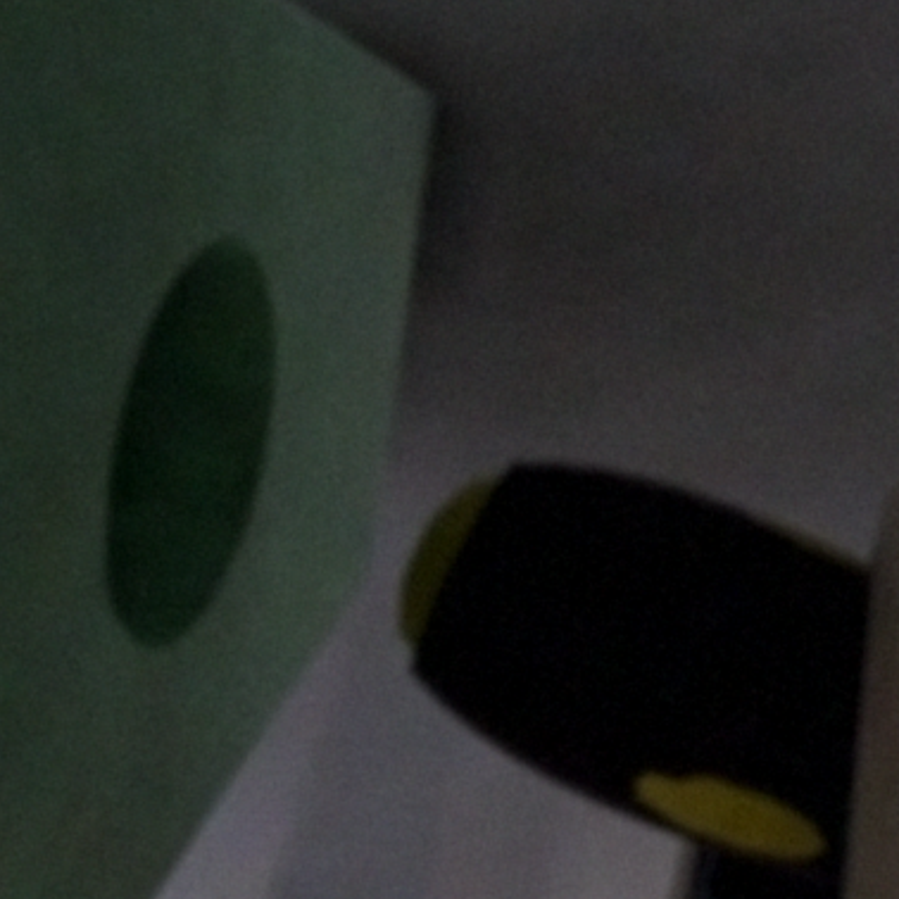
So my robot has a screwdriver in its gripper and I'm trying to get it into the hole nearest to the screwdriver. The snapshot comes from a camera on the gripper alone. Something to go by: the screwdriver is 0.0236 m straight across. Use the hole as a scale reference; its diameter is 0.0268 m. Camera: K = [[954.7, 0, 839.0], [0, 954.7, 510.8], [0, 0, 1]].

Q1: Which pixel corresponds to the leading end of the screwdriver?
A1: (417, 544)
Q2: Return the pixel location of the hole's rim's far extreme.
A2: (265, 460)
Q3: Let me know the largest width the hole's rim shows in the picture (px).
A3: 422
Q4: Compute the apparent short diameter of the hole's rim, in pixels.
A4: 151
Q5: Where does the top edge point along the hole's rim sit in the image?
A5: (249, 243)
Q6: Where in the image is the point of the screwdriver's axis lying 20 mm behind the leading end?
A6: (686, 657)
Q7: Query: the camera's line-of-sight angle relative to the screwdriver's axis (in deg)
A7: 82
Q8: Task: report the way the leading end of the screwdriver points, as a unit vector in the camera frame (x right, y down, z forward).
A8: [-0.88, -0.42, -0.22]
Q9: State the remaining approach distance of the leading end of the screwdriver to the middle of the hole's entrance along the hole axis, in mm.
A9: 13.6 mm
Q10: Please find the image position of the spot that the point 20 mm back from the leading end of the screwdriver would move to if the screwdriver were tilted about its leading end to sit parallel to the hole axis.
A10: (705, 589)
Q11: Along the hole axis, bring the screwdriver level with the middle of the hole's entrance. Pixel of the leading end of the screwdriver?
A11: (189, 510)
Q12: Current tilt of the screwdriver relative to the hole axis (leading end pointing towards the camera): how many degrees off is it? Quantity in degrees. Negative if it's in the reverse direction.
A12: -2
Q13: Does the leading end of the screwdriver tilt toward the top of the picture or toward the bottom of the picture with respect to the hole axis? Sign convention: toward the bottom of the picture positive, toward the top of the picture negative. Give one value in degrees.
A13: -15
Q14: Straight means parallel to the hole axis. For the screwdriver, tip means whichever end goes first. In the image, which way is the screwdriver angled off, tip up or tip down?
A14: Tip up
